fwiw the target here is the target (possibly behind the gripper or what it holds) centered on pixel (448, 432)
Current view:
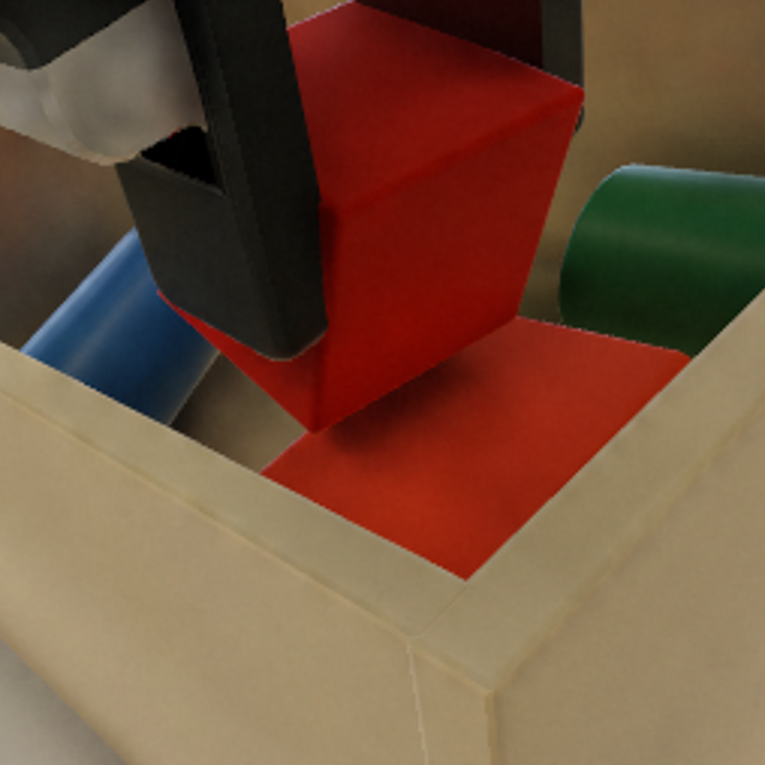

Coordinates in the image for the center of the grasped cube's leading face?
(328, 308)
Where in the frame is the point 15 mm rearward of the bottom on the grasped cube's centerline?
(339, 204)
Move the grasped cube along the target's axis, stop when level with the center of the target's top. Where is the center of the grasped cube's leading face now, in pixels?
(339, 375)
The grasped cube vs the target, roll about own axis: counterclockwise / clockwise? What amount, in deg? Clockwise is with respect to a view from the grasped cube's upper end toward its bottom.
12° clockwise
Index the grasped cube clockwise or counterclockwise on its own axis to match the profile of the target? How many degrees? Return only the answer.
12° counterclockwise
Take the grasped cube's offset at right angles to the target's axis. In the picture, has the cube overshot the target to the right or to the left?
It has overshot to the left.
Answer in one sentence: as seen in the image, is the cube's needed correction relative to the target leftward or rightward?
Its needed correction is rightward.
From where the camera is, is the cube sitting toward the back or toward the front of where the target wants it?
back
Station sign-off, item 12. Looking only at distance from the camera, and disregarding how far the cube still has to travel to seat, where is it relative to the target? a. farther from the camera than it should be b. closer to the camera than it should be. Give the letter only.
a
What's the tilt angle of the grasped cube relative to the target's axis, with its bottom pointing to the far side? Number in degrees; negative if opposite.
11
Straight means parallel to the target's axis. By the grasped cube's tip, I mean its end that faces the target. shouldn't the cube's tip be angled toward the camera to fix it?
yes
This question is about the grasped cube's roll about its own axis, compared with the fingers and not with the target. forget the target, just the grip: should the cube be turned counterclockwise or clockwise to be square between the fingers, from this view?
counterclockwise
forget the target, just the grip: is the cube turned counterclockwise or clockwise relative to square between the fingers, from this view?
clockwise
